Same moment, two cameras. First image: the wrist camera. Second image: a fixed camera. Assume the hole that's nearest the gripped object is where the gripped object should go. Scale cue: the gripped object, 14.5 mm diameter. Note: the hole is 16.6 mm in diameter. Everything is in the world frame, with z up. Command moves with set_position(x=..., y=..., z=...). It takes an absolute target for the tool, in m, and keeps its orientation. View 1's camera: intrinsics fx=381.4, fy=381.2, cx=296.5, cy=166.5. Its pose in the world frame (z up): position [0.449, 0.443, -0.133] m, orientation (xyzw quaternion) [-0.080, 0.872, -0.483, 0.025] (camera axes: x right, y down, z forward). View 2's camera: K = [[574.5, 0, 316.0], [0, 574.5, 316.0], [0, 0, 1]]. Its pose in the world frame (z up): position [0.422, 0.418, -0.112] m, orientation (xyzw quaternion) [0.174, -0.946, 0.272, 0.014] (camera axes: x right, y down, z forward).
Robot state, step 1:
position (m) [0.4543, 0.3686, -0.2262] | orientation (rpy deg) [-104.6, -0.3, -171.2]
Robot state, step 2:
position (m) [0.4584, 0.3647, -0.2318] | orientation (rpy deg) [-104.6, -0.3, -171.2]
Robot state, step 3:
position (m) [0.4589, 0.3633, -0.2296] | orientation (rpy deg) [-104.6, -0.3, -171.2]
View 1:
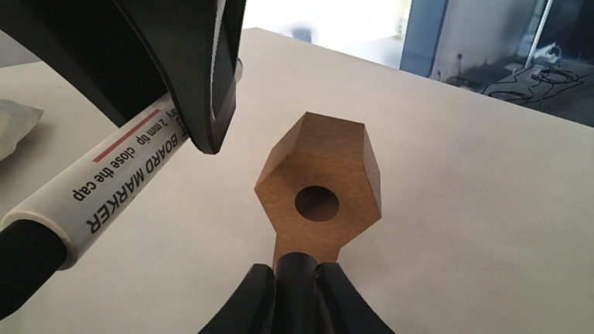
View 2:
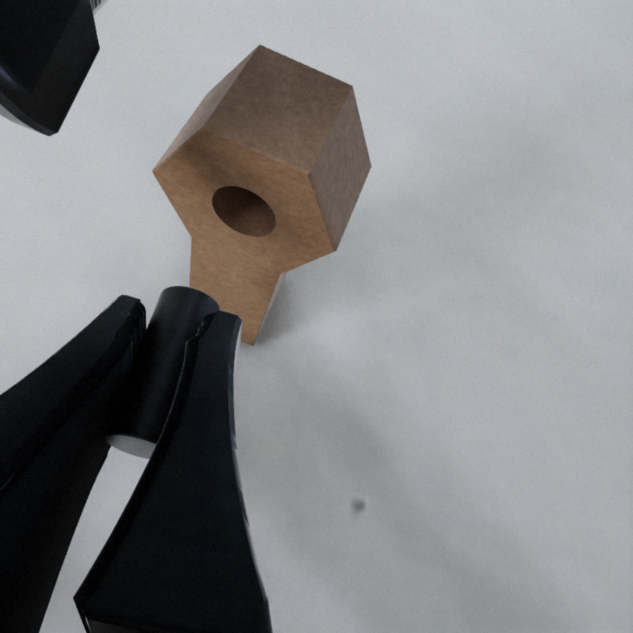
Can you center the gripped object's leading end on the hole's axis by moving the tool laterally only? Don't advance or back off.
set_position(x=0.4557, y=0.3633, z=-0.2211)
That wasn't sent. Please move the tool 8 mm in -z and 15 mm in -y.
set_position(x=0.4589, y=0.3483, z=-0.2376)
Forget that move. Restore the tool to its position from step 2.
set_position(x=0.4584, y=0.3647, z=-0.2318)
